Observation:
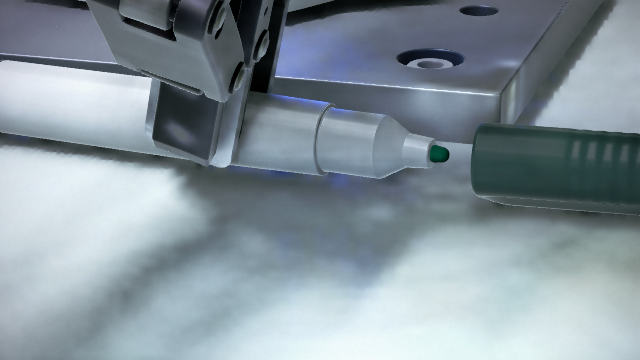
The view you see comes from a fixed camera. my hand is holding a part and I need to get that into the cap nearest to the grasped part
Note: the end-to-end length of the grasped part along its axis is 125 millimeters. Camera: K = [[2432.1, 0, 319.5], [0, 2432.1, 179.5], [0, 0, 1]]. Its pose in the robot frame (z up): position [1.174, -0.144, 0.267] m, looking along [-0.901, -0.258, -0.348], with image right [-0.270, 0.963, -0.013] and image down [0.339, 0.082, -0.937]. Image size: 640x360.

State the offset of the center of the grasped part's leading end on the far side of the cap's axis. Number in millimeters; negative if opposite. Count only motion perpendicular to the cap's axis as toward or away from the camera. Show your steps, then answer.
Leading end at (448, 155), cap at (478, 159)
Gap along the axis ≈ 7.0 mm
Pushed straight in, it lands at (478, 157)
Its miss has a component of 0.4 px further from the camera
Scale that way ≈ 0.86 px/mm
Offset = 0.4 / 0.86 = 0.5 mm
=> +0.5
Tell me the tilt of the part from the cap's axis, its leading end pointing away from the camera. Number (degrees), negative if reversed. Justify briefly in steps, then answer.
Leading end at (448, 155)
50 mm back along its center line: (251, 129)
If it were straight, that would be at (242, 140)
The difference has a component of 6.7 px further from the camera
At about 1.22 px/mm, that's 6.7 / 1.22 = 5.5 mm
Its rear end leans asin(5.5 / 50) = 6° that way, so its leading end points nearer to the camera
=> -6
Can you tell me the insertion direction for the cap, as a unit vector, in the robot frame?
[0.00, 1.00, 0.01]
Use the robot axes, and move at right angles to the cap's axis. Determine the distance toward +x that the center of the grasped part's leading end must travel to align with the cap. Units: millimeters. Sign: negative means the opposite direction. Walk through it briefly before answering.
Move toward the bottom of the picture ≈ 0.3 mm, along [0.35, 0.01, -0.94]
Move further from the camera ≈ -0.4 mm, along [-0.94, 0.00, -0.35]
x: 0.3 × 0.35 + -0.4 × -0.94 = 0.5 mm
=> +0.5
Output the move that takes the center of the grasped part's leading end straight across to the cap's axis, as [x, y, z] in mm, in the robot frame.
[0.5, 0.0, -0.1]
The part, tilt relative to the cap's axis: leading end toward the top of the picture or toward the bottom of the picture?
Down
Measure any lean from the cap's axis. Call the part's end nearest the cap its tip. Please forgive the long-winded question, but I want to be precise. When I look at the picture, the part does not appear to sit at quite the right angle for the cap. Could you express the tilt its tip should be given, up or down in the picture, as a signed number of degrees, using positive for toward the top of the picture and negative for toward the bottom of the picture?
+3°
